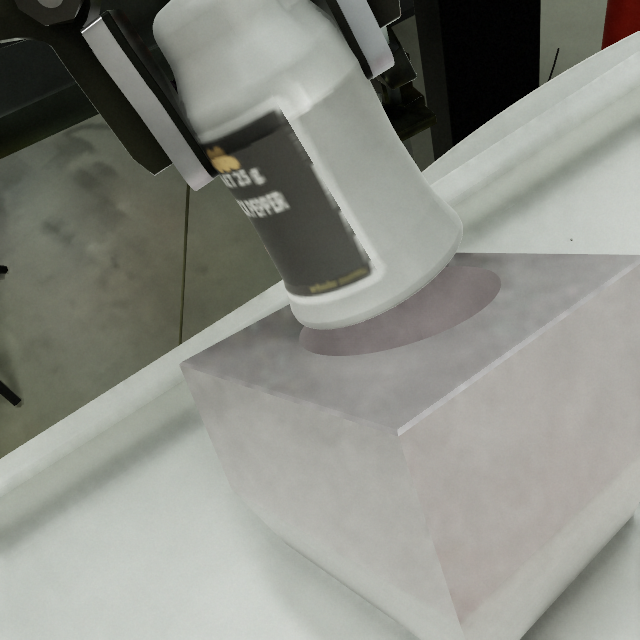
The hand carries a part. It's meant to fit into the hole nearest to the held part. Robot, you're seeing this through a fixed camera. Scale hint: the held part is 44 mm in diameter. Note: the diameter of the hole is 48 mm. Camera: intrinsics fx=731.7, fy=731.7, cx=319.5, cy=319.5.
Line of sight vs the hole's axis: 71°
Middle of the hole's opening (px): (397,307)
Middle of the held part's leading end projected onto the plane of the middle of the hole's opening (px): (388,304)
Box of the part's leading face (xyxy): [296, 213, 464, 331]
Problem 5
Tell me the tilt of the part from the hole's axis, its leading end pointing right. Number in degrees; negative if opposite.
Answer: 12
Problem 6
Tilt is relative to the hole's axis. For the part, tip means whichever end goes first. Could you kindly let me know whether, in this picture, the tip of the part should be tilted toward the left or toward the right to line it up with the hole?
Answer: The tip should be tilted toward the left.
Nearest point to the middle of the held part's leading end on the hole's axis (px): (386,271)
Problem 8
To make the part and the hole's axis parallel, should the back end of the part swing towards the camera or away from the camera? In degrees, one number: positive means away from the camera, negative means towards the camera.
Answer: 9
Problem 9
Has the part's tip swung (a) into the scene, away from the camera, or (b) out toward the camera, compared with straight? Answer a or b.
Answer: a
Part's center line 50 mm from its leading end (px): (262,77)
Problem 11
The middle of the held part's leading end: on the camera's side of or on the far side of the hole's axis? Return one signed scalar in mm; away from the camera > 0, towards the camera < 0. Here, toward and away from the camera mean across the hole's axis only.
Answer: 4
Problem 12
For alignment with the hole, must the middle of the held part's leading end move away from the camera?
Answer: No
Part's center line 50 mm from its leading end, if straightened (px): (309,52)
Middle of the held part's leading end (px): (377,269)
